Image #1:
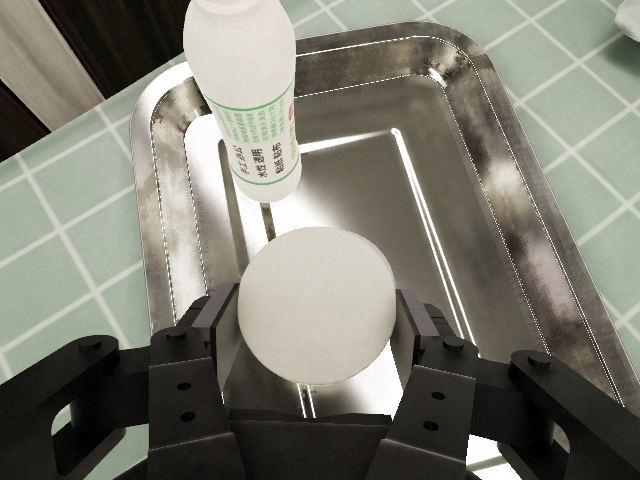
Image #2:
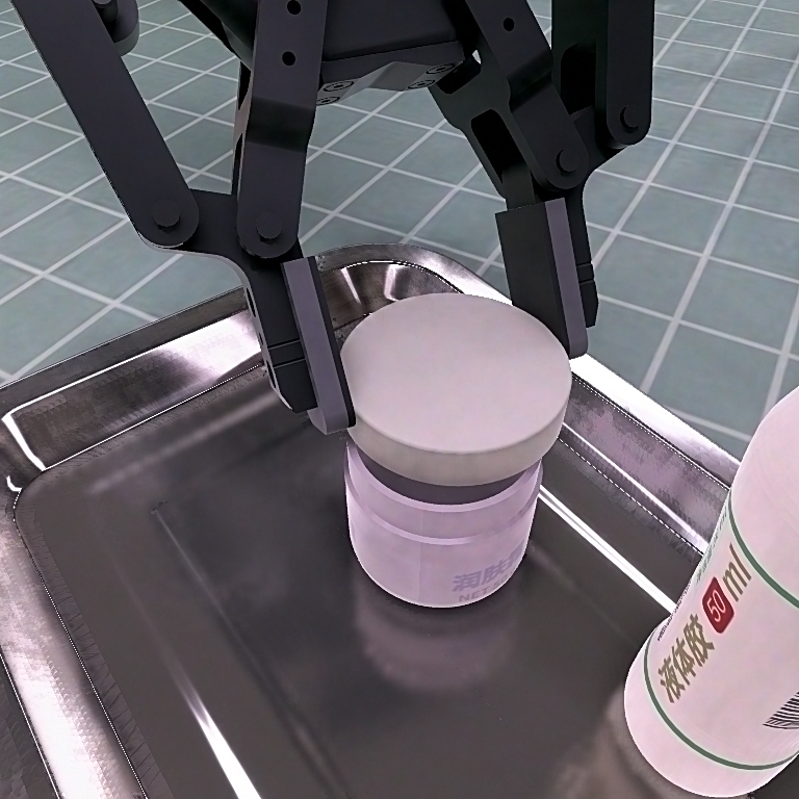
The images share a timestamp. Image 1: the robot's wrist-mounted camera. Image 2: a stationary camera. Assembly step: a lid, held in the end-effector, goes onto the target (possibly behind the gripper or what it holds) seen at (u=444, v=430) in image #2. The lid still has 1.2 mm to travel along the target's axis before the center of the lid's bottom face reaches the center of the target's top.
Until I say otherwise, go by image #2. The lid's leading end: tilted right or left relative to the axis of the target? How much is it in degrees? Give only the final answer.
0.1° right
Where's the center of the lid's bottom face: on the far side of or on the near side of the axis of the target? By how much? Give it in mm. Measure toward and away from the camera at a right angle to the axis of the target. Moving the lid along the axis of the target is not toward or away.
9 mm to the far side
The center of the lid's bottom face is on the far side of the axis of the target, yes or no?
yes
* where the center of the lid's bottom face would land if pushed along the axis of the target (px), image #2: (451, 401)
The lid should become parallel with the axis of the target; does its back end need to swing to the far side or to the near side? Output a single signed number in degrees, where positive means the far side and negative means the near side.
-0.6
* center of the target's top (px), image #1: (332, 287)
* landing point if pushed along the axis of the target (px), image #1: (317, 307)
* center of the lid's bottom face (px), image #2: (451, 398)
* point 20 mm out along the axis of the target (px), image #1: (334, 271)
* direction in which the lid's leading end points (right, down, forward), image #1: [0.00, 0.33, 0.94]
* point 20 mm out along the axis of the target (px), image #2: (449, 367)
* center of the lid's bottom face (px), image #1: (317, 307)
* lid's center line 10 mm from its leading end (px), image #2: (453, 367)
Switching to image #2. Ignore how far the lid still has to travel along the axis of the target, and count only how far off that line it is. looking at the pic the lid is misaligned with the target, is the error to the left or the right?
to the right
